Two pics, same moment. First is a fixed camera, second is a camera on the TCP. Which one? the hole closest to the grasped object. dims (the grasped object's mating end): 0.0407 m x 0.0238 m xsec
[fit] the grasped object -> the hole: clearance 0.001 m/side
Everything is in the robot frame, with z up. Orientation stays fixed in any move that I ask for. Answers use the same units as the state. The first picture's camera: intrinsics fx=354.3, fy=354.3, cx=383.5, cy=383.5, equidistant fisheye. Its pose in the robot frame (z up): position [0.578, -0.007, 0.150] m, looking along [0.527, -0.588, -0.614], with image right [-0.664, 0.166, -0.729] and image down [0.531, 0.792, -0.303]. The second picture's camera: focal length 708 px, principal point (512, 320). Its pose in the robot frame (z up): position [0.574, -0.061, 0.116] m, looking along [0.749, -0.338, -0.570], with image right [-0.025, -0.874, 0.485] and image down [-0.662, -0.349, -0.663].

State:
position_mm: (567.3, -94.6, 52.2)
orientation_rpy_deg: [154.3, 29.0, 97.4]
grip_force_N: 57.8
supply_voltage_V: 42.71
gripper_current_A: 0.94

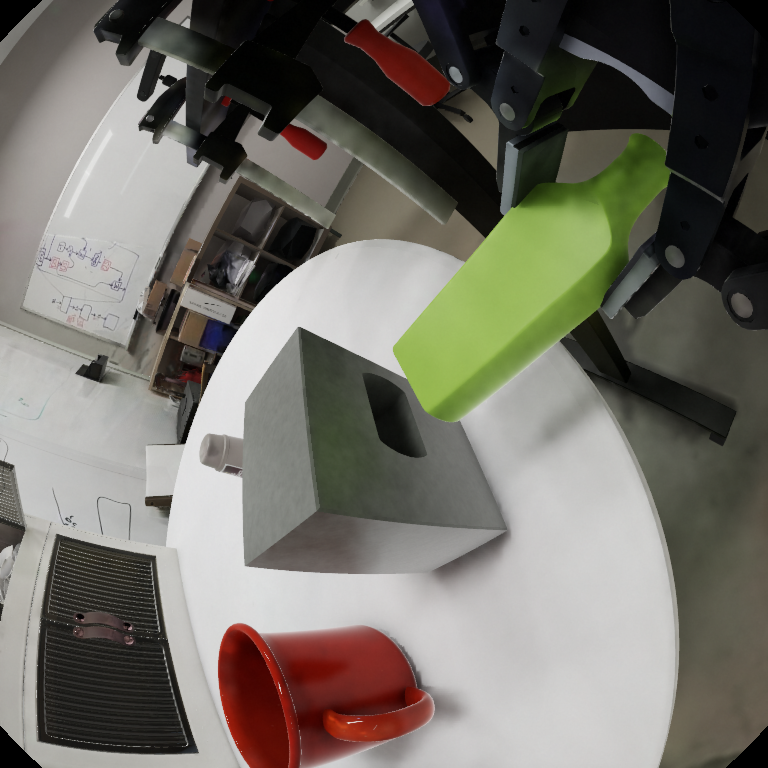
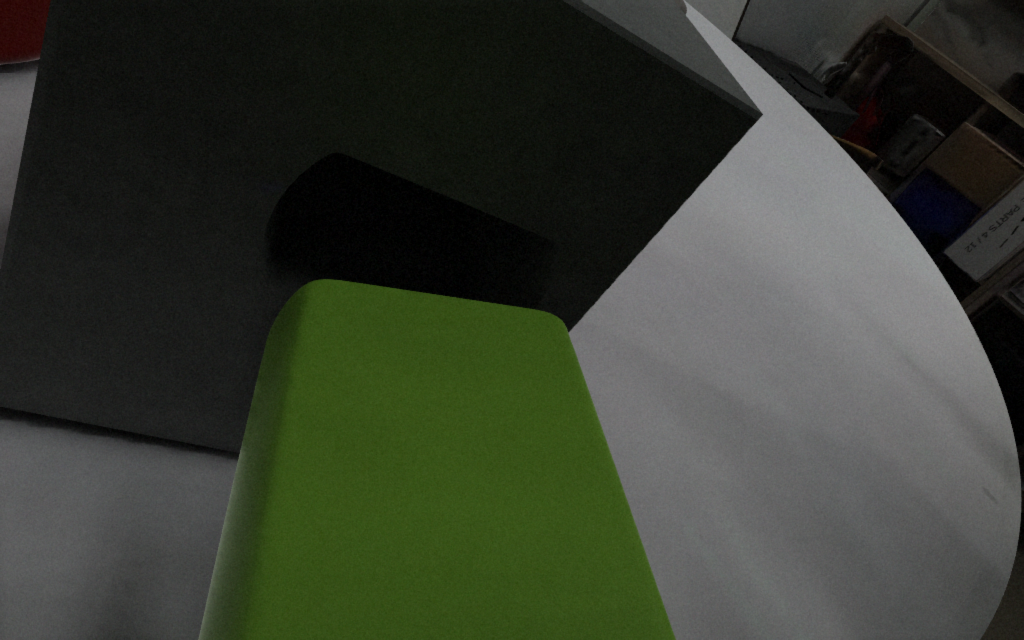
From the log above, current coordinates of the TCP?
(567.3, -94.6, 52.2)
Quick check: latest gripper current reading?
0.94 A
